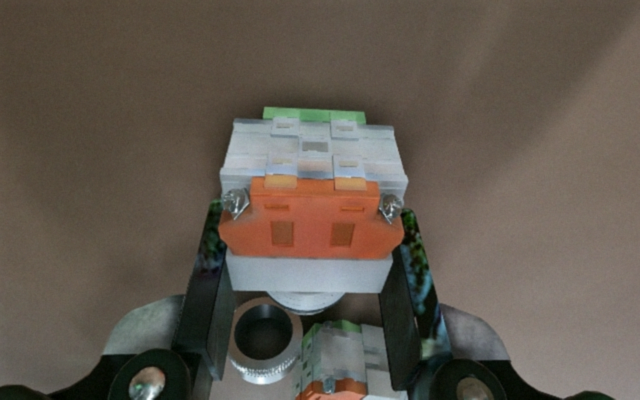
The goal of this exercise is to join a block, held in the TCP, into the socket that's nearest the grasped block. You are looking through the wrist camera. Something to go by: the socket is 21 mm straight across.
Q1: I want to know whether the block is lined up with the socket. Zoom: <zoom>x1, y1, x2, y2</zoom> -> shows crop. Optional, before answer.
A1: <zoom>100, 20, 480, 400</zoom>
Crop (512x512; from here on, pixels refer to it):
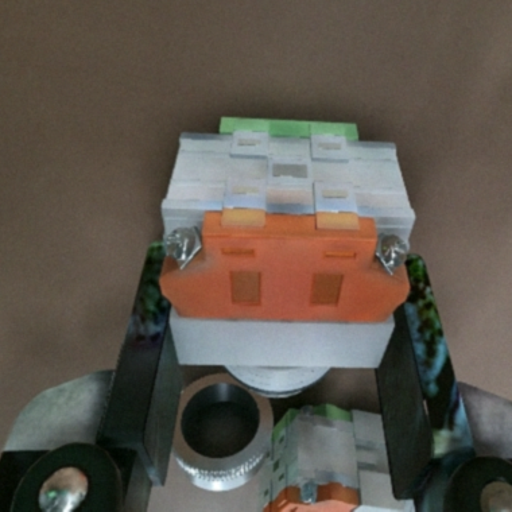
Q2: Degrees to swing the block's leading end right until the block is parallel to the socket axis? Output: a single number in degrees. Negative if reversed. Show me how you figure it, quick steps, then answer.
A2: Leading end at [276, 356]
50 mm back along its center line: [288, 195]
If it were straight, that would be at [287, 182]
The difference has a component of 1.0 px left
At about 6.2 px/mm, that's 1.0 / 6.2 = 0.2 mm
Its tail end leans asin(0.2 / 50) = 0° that way
Final answer: 0
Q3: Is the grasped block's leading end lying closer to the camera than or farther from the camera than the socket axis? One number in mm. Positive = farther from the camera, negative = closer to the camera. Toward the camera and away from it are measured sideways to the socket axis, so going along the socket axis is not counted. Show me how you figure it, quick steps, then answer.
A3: Leading end at [276, 356], socket at [220, 418]
Gap along the axis ≈ 27.9 mm
Pushed straight in, it lands at [272, 413]
Its miss has a component of 2.2 px farther from the camera
Scale that way ≈ 3.47 px/mm
Offset = 2.2 / 3.47 = 0.6 mm
Final answer: 0.6
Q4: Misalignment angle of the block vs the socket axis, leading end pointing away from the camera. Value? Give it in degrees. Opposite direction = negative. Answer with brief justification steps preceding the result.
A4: If it were straight, the block would be seen about 33° from end-on
It's seen about 30° from end-on
Its tail end leans 33 - 30 = 3° closer to the camera, so its leading end points farther from the camera
Final answer: 3
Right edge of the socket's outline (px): [260, 416]
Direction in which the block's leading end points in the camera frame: [-0.07, 0.69, 0.72]
